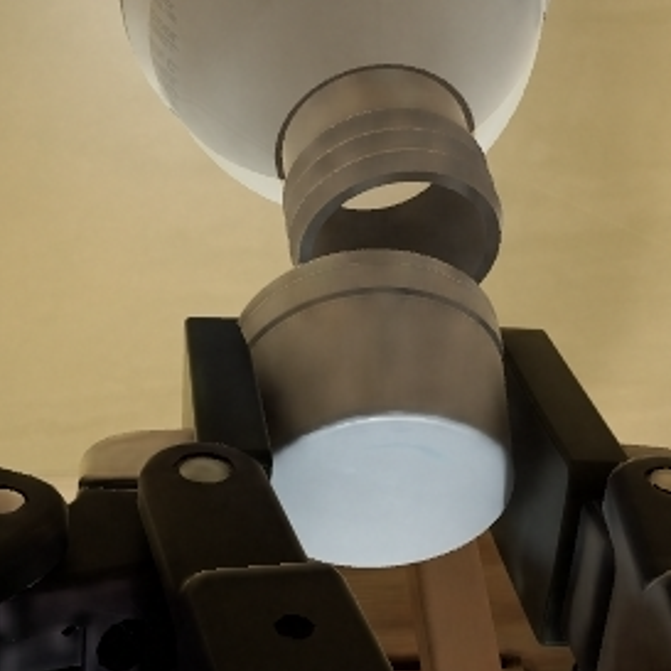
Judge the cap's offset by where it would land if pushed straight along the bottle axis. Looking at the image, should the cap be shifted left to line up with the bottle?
No

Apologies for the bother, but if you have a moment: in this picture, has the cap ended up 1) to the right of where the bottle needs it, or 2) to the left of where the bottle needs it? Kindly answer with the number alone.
2

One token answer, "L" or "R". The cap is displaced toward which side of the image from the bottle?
L

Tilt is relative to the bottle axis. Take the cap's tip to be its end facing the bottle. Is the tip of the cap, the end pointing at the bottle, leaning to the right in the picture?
Yes

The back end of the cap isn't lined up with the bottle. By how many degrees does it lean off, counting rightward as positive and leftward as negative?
-3°

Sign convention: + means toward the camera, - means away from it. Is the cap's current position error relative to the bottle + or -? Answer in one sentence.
The error is -.

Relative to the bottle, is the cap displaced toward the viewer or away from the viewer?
Away from the viewer
